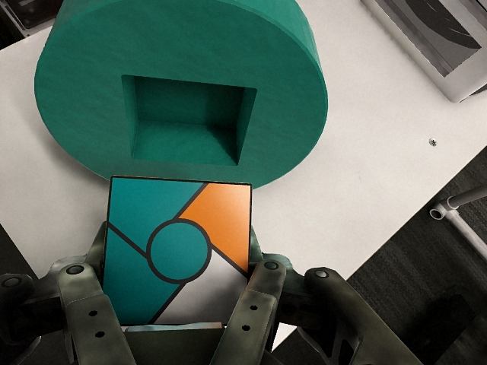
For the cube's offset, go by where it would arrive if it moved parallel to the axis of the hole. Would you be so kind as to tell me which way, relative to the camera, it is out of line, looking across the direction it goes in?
Away from the camera
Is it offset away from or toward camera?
Away
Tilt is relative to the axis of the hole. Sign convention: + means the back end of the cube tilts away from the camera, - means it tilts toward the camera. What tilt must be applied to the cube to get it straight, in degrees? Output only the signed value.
-26
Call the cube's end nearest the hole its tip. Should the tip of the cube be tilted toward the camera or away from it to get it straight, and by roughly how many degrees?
Away from the camera, 26°
